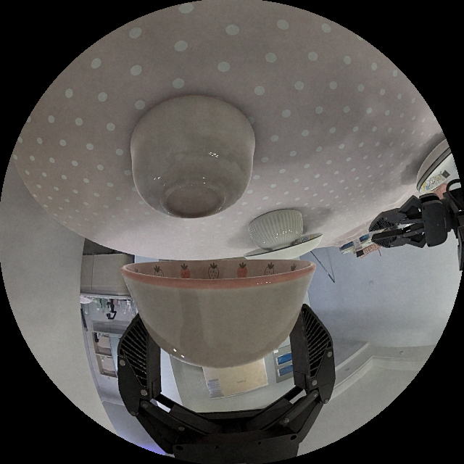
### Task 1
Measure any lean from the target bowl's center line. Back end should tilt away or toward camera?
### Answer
toward

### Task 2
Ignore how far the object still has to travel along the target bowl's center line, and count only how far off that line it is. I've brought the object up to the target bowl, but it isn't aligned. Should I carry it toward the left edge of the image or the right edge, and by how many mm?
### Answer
The left edge, 14.4 mm

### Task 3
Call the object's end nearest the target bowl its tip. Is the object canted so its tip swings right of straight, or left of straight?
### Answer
Right

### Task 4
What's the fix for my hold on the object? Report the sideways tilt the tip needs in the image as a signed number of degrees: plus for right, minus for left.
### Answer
-5°

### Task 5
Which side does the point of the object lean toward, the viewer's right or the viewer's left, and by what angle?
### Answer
The viewer's right, 5°

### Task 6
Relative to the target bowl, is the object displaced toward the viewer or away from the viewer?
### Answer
Away from the viewer
